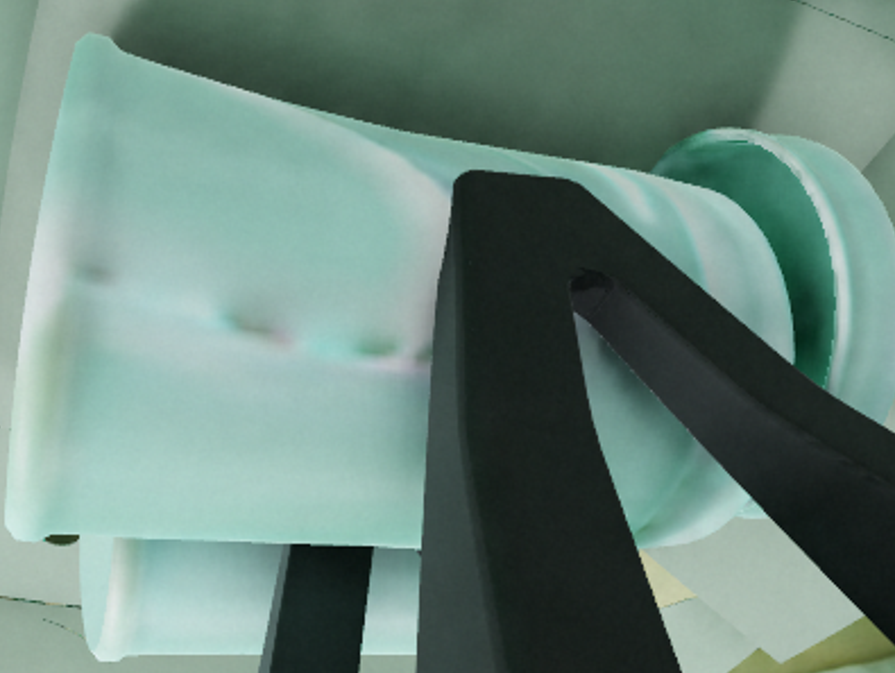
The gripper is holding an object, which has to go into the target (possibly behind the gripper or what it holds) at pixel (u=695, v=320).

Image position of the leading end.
(663, 364)

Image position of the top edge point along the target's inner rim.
(709, 138)

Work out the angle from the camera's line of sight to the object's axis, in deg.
52°

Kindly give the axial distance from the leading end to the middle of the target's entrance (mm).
2.6 mm

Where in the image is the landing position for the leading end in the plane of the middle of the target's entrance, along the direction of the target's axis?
(679, 365)

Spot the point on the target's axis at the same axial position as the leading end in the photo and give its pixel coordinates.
(680, 319)

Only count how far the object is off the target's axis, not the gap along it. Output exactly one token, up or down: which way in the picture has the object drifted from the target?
down

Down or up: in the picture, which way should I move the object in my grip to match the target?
up

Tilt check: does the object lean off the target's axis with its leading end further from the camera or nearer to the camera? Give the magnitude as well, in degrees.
0°

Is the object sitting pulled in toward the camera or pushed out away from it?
Pushed out away from the camera, 2.5 mm.

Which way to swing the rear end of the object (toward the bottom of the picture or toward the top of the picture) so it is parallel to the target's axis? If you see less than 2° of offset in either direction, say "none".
none

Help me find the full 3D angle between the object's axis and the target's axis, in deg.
0°
